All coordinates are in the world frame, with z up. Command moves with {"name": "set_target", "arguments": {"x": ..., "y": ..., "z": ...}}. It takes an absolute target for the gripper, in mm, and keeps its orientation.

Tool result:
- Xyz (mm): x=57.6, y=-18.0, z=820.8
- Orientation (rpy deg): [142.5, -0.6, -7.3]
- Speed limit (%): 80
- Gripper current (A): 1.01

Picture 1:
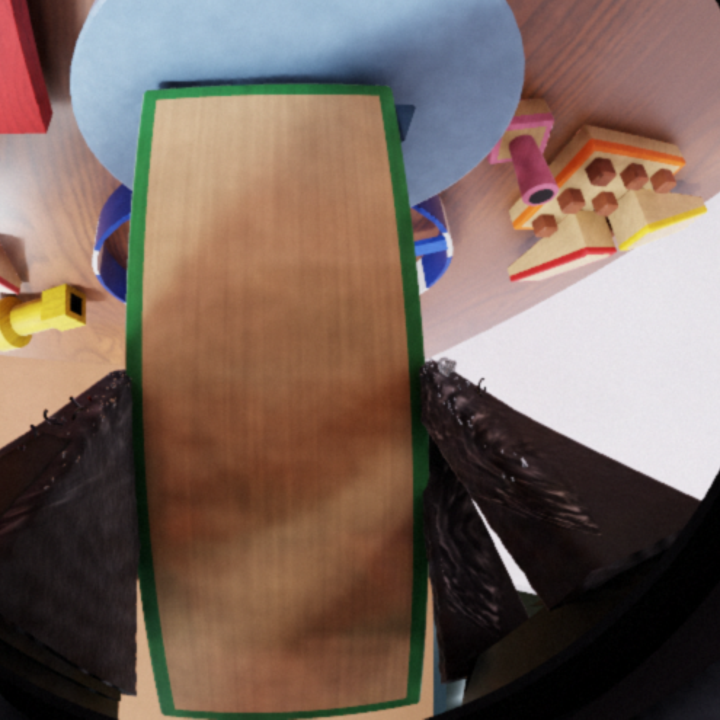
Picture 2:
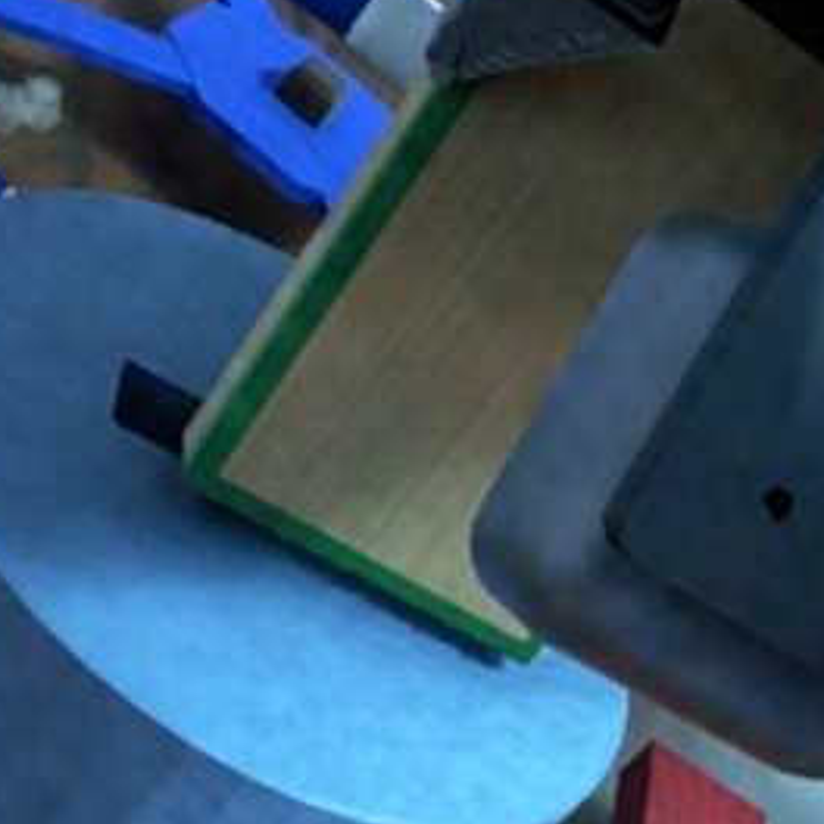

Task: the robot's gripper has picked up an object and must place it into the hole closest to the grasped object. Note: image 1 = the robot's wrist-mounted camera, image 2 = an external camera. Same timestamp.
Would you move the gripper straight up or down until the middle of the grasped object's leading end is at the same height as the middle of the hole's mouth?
{"name": "set_target", "arguments": {"x": 57.6, "y": -18.0, "z": 818.2}}
